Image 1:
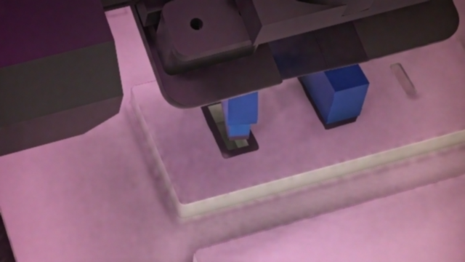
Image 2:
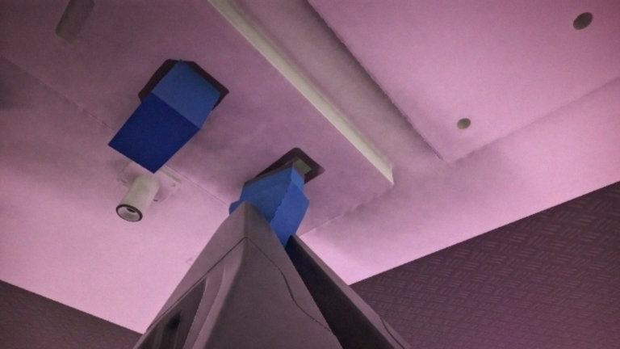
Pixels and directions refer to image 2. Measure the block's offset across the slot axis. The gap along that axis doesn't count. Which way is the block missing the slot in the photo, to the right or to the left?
It's missing it to the left.
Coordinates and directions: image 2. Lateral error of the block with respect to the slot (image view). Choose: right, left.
Left
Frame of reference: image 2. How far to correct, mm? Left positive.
-2.6 mm
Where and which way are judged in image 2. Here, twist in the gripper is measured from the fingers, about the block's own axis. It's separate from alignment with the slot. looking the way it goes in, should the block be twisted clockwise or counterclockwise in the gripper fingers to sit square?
counterclockwise
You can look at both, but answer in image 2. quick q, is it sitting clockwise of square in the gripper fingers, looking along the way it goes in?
yes
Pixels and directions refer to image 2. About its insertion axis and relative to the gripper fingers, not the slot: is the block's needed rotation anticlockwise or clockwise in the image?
anticlockwise
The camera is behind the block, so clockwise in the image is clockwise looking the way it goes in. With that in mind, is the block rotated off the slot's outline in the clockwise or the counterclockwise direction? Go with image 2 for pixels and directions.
It's rotated off in the clockwise direction.
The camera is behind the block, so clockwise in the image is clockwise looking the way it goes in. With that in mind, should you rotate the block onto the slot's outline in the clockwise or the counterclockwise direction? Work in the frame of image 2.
Rotate it in the counterclockwise direction.
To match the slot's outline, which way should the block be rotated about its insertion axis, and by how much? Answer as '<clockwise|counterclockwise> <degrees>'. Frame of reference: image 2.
counterclockwise 12
